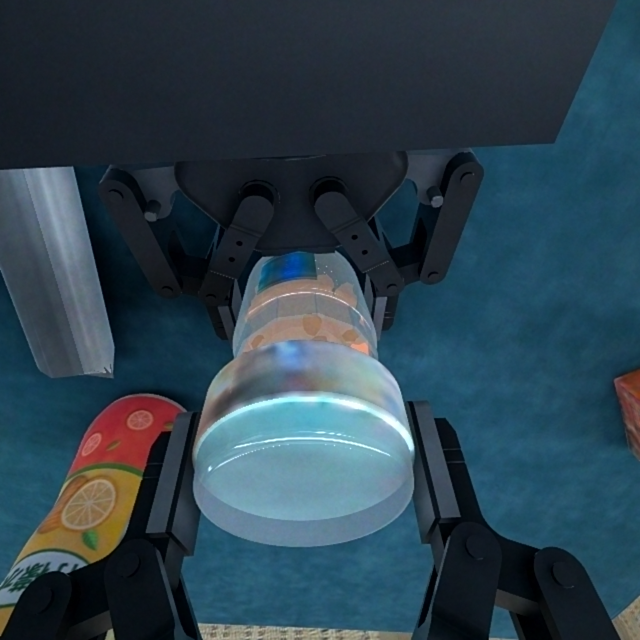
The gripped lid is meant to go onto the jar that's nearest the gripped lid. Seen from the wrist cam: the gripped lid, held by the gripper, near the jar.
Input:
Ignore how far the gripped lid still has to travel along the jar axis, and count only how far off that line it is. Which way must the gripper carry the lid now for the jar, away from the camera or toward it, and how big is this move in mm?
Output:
Away from the camera, 4.1 mm.
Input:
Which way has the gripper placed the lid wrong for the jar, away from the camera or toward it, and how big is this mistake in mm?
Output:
Toward the camera, 4.1 mm.
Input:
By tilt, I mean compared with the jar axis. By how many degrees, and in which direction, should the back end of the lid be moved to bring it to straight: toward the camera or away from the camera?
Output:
9°, toward the camera
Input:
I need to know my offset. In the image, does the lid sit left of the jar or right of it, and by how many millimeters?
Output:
Left of it, 0.8 mm
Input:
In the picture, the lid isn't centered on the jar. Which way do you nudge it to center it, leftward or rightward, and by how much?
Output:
Rightward, 0.8 mm
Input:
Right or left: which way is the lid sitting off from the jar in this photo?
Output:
left
